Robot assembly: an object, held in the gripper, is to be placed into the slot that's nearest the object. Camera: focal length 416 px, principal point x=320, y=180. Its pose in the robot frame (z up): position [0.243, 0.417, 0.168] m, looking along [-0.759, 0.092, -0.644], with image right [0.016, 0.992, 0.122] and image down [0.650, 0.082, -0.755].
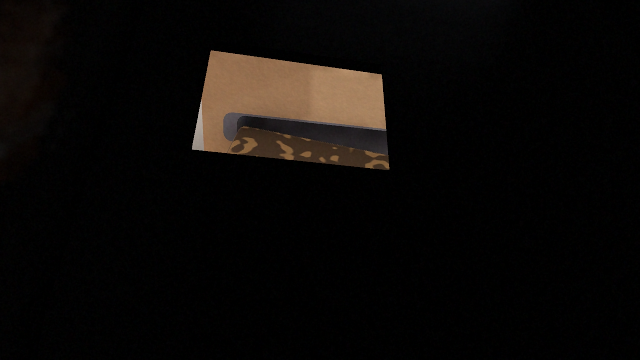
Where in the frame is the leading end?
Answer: x=323, y=149
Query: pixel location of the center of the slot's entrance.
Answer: x=323, y=136
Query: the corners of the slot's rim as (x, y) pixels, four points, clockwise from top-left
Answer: x=236, y=114, x=411, y=133, x=403, y=157, x=236, y=140
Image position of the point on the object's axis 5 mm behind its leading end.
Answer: x=322, y=156
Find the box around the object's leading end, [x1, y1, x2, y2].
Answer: [241, 123, 409, 175]
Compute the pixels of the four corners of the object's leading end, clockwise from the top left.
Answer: x=241, y=123, x=409, y=157, x=403, y=175, x=241, y=142
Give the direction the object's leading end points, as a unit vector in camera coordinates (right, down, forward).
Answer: [0.15, -0.65, 0.75]
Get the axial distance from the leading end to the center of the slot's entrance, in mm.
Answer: 7
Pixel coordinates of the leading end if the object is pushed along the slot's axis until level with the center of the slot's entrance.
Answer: x=323, y=140
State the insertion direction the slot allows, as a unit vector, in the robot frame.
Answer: [-1.00, 0.00, 0.00]
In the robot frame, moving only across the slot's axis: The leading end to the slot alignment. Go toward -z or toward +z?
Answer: +z
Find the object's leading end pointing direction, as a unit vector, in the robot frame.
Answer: [-0.99, 0.16, 0.02]
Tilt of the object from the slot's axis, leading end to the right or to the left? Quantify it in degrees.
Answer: 9 degrees right
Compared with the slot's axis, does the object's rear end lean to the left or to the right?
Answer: left
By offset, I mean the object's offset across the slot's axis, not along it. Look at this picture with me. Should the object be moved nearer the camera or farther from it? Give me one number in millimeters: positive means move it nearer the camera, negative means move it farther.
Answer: +2 mm
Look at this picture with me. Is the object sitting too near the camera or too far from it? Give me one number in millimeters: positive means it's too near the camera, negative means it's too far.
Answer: -2 mm
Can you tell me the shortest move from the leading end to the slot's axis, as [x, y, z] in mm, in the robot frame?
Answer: [0.0, -0.2, 2.0]
